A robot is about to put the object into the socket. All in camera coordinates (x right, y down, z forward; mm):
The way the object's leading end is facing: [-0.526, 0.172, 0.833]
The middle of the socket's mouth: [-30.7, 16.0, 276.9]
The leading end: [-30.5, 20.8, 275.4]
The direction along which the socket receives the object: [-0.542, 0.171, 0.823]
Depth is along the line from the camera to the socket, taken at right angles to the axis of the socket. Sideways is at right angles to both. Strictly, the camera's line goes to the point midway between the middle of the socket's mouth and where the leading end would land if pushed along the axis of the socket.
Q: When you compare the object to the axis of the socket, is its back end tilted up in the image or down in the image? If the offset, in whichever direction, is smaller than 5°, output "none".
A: none
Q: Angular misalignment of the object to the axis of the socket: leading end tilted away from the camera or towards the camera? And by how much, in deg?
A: 1° away
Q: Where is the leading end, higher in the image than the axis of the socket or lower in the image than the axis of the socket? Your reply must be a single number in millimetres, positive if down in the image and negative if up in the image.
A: +4.8
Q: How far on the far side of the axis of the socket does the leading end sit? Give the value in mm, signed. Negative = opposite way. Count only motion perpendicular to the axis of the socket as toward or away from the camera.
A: -1.6
